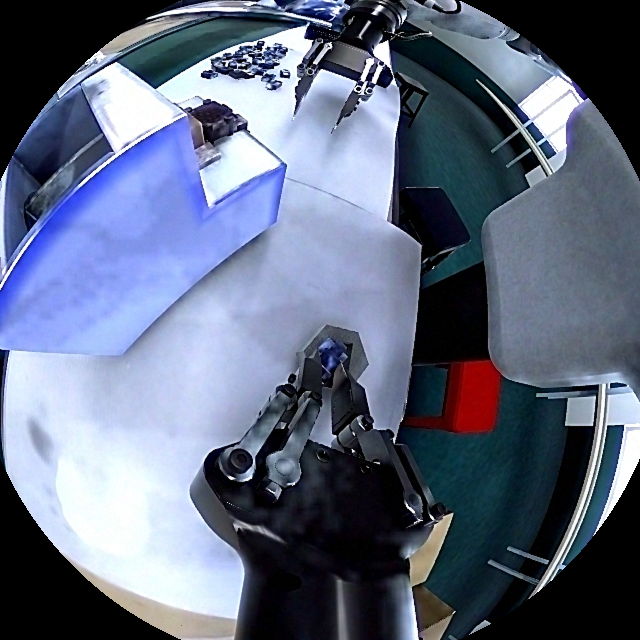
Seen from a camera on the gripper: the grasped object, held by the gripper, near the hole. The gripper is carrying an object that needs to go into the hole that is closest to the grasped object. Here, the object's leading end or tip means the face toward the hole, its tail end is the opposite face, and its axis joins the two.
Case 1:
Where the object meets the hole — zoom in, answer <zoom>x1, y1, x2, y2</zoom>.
<zoom>280, 320, 380, 420</zoom>
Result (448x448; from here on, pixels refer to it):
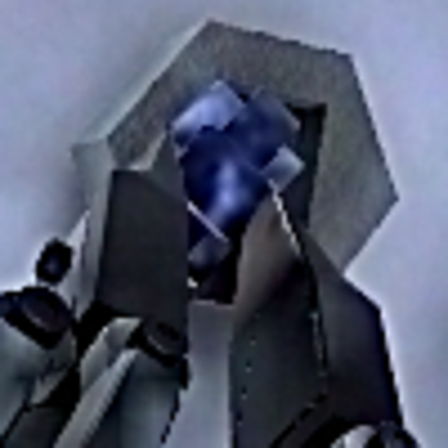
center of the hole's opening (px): [261, 171]
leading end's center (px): [191, 184]
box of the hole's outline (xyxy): [190, 78, 326, 261]
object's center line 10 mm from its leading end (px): [213, 182]
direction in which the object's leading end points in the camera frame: [-0.32, 0.20, 0.93]
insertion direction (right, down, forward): [-0.31, 0.19, 0.93]
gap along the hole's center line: 0.4 mm
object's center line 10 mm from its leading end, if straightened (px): [212, 182]
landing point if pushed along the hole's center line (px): [190, 185]
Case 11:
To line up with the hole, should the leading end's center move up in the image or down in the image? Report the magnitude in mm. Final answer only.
1.0 mm up
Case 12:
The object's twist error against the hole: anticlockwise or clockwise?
The twist error is clockwise.
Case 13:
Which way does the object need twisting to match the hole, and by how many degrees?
Counterclockwise, 33°
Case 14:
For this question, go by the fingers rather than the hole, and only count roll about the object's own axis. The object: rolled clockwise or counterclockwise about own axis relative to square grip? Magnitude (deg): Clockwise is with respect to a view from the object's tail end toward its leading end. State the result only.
17 deg clockwise
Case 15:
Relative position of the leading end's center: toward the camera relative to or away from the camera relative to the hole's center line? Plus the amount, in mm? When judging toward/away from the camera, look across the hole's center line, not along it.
12.4 mm toward
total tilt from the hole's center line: 1 deg
